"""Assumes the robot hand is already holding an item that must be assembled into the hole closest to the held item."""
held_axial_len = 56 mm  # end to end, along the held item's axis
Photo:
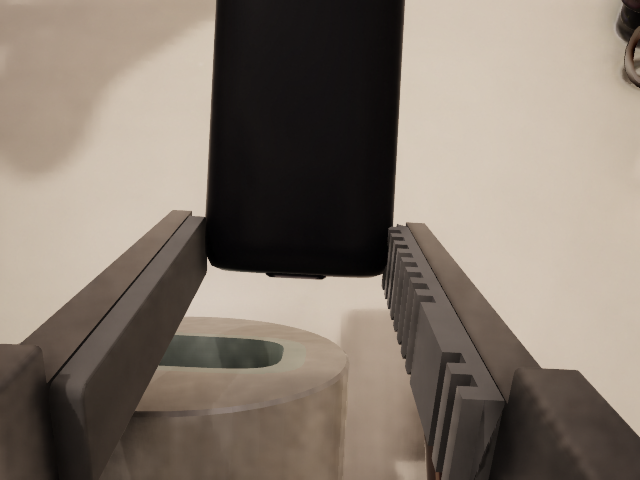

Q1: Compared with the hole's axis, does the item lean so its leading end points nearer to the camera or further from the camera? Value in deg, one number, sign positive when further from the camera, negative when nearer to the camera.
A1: -2

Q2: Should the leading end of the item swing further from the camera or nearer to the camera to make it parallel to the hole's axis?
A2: further

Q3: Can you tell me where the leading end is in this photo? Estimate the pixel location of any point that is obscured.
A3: (297, 276)

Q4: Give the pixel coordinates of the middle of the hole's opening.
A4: (184, 349)

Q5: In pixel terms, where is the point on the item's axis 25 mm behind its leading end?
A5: (303, 149)

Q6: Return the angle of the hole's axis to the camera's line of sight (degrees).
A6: 75

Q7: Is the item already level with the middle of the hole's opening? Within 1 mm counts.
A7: no

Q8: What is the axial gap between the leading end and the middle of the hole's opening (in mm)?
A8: 15.6

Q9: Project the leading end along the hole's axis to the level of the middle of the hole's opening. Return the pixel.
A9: (293, 354)

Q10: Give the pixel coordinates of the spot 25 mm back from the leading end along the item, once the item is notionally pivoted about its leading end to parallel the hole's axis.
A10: (303, 148)

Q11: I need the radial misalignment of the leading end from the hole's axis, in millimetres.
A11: 21.5
